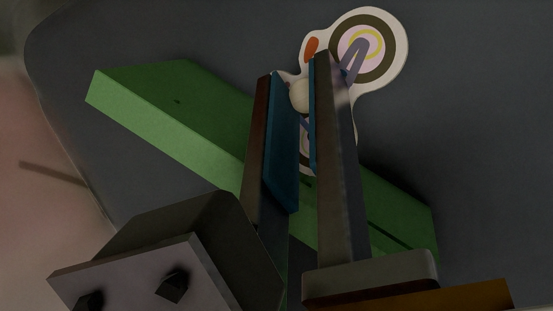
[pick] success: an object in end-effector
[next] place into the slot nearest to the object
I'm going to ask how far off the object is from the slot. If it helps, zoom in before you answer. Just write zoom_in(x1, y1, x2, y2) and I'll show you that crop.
zoom_in(160, 0, 440, 280)
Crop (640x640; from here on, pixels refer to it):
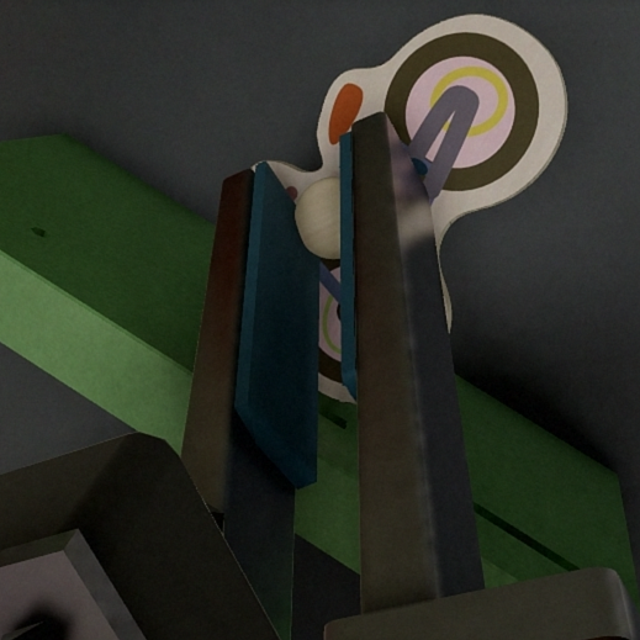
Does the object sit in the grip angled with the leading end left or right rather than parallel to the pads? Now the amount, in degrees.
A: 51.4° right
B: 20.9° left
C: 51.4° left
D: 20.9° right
C
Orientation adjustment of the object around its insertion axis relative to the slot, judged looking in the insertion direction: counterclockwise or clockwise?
counterclockwise
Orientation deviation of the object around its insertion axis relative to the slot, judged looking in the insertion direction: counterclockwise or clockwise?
clockwise
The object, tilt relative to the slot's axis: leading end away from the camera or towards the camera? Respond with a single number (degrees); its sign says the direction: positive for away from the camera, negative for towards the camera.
-3.4
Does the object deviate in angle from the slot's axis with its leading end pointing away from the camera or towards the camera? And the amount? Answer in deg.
3.4° towards
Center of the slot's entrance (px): [277, 382]
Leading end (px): [317, 388]
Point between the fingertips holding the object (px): [325, 188]
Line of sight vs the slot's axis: 67.0°
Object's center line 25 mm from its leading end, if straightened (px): [387, 275]
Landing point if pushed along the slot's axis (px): [311, 398]
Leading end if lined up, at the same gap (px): [283, 371]
